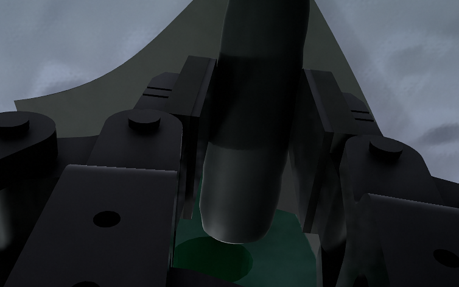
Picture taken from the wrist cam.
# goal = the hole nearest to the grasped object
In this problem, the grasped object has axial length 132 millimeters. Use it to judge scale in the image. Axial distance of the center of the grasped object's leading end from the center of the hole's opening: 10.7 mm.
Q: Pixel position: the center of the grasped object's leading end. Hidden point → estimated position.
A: (232, 236)
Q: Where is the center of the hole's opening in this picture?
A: (211, 259)
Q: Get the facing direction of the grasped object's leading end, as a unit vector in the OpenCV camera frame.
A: [-0.13, 0.89, 0.43]
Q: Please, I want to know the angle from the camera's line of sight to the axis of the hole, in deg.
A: 45°
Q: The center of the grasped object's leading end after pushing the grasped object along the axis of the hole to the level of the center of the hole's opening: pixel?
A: (230, 263)
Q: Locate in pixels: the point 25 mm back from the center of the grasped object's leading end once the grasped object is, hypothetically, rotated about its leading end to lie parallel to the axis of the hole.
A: (239, 165)
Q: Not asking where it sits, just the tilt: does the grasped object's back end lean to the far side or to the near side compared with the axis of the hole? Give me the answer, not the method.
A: Far side
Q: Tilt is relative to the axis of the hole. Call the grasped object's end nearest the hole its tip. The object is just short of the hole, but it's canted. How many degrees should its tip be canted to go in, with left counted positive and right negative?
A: -3°
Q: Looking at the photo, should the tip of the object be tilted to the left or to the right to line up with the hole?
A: To the right.
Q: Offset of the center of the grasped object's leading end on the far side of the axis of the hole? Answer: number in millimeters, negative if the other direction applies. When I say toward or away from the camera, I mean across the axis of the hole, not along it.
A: -0.9
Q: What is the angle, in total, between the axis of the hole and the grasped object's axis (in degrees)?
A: 5°
